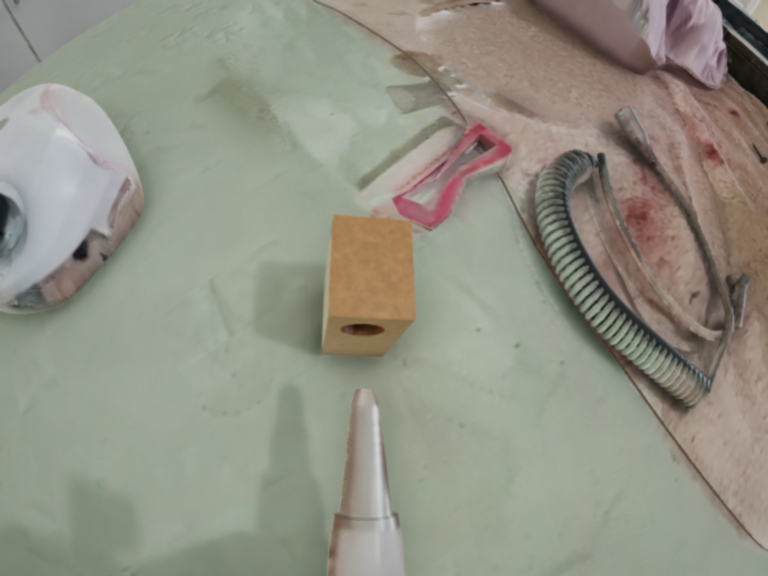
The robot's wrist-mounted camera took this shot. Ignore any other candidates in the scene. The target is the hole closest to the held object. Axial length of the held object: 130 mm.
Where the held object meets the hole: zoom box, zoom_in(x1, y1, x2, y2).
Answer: zoom_in(210, 290, 490, 570)
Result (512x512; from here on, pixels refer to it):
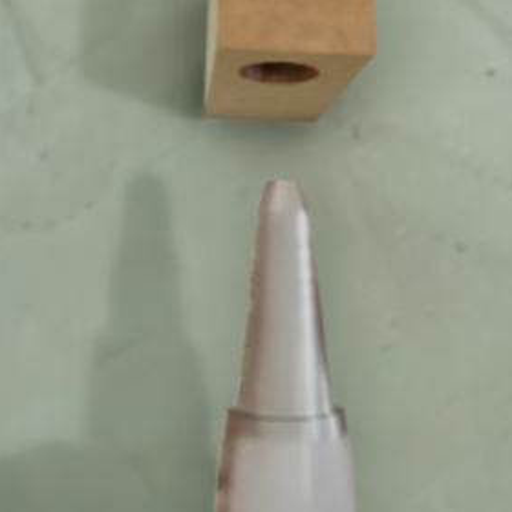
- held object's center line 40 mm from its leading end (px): [283, 439]
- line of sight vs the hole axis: 74°
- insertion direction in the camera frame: [-0.01, -0.93, 0.38]
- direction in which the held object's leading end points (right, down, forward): [-0.01, -0.93, 0.37]
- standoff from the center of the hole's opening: 1.82 cm
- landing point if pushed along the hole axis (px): [283, 68]
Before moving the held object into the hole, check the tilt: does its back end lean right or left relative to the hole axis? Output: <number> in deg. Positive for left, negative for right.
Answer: 0
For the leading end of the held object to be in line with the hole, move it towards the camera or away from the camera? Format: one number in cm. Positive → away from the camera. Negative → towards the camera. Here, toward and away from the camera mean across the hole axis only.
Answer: 0.28
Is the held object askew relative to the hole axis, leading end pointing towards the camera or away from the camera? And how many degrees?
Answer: towards, 1°
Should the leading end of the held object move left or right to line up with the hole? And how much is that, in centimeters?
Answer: left, 0.08 cm
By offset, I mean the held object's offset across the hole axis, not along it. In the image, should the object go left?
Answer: Yes
